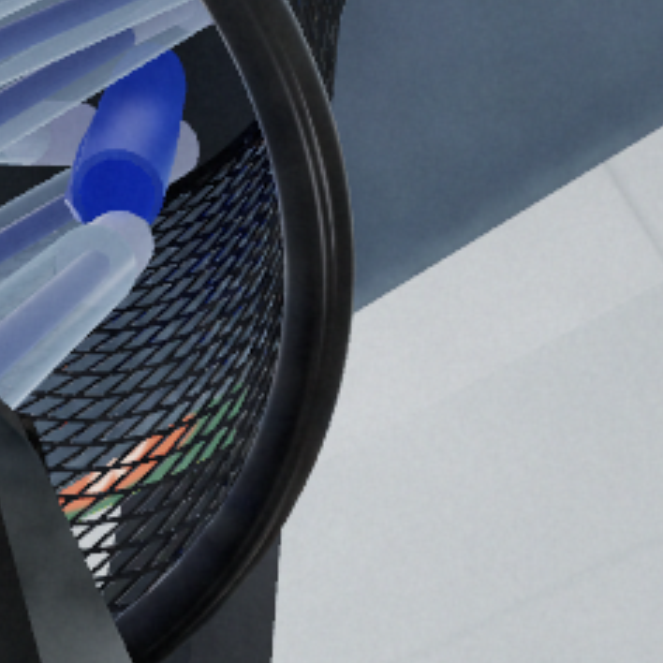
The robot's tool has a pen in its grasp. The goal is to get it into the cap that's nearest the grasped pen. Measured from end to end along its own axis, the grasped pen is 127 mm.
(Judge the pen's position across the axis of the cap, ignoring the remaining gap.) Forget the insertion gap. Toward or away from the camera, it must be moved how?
Toward the camera
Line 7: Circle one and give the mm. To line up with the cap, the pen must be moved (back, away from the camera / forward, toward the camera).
Forward, toward the camera, 0.9 mm
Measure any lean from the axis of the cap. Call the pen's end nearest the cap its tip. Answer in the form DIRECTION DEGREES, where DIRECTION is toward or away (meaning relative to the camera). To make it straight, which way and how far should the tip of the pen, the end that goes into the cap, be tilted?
toward 11
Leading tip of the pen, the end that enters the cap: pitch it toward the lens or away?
Toward the lens
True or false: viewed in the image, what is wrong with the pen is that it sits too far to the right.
True
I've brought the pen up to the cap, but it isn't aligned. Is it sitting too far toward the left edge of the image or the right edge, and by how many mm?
The right edge, 3.4 mm
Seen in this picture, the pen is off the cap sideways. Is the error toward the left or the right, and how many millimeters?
Toward the right, 3.4 mm
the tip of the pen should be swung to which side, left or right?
left
